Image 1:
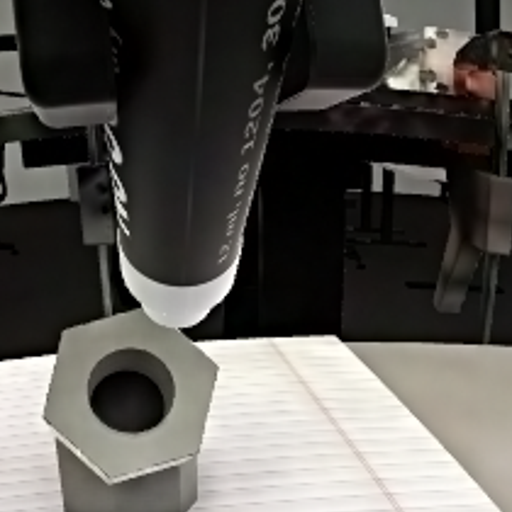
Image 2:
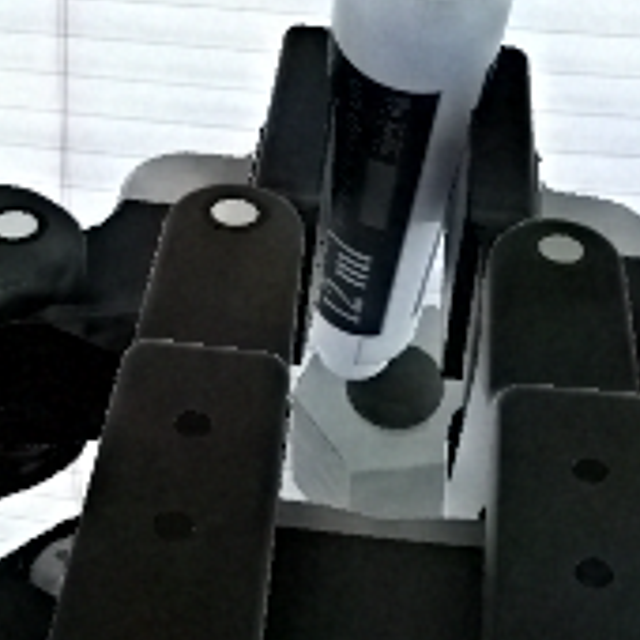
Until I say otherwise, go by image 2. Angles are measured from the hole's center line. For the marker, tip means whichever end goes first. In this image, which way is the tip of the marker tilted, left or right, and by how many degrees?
Left, 3 degrees
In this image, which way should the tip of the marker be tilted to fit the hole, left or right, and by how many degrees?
Right, 3 degrees
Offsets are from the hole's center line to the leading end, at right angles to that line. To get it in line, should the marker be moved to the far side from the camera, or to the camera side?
To the far side from the camera, 10.5 mm.
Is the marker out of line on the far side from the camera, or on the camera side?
On the camera side, 10.5 mm.
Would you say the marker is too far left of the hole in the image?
Yes
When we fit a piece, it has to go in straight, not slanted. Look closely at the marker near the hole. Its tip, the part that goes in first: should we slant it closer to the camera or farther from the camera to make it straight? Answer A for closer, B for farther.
A
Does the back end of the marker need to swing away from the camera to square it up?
Yes
